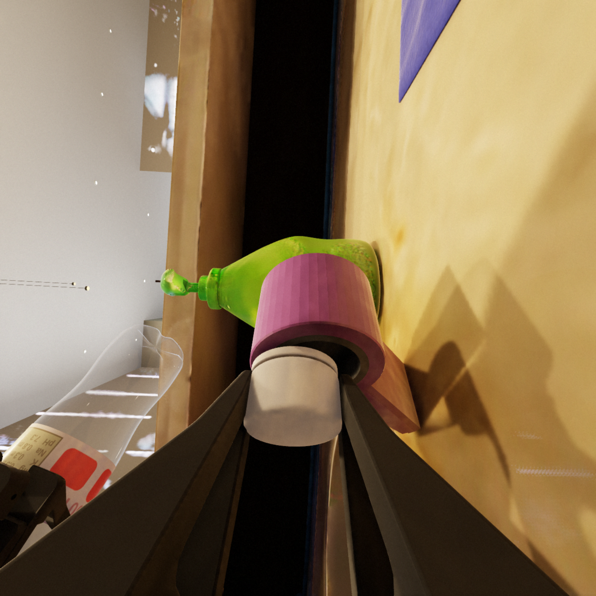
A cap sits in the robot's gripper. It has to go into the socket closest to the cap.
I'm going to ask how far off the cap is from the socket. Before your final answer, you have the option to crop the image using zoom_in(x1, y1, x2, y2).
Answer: zoom_in(180, 290, 440, 550)
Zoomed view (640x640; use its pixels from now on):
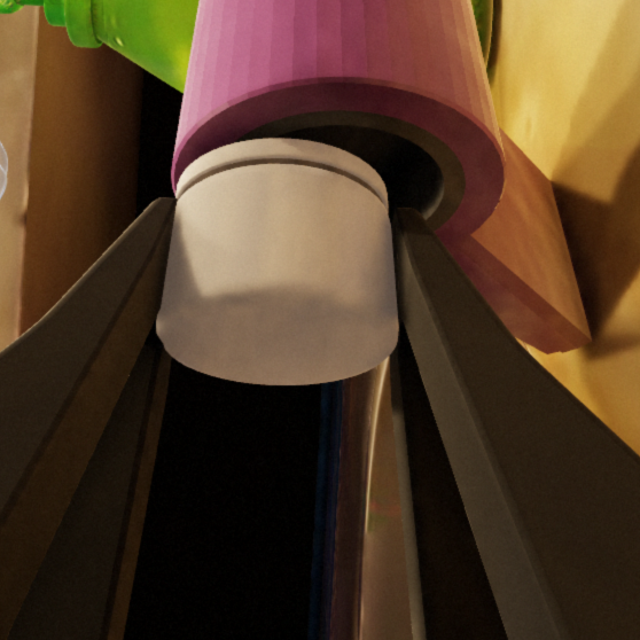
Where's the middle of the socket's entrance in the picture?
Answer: (337, 191)
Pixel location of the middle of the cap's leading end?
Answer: (281, 197)
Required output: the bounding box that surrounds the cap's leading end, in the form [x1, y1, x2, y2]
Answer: [176, 137, 387, 247]
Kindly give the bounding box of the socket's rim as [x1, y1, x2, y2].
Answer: [231, 125, 443, 247]
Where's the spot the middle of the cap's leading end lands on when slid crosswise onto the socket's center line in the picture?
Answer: (337, 205)
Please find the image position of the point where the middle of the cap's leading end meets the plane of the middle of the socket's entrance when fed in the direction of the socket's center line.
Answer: (282, 183)
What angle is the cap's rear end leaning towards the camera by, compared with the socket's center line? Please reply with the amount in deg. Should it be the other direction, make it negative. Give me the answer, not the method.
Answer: -3
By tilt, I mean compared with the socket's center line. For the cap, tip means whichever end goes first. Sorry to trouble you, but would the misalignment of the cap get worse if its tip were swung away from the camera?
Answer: No
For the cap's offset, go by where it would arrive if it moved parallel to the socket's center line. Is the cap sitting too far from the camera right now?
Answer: No
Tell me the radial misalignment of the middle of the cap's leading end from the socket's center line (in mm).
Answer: 8.4
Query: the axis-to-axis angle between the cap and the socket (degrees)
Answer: 3
